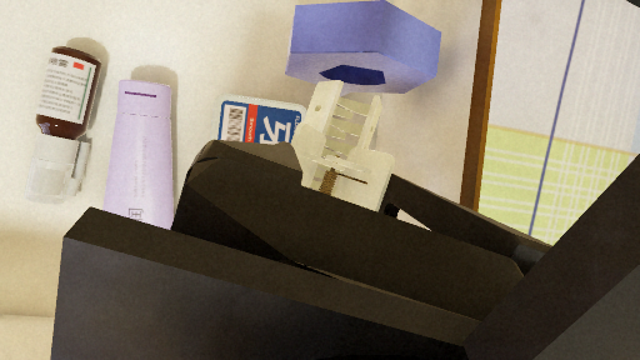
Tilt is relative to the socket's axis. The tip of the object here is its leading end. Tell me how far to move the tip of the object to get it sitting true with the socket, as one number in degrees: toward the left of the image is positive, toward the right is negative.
13°

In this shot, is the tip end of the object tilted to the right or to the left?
It's tilted to the right.

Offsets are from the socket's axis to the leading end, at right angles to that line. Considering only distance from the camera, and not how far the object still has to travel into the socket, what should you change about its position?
Move it farther from the camera

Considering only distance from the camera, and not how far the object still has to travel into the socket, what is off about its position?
It is too close to the camera
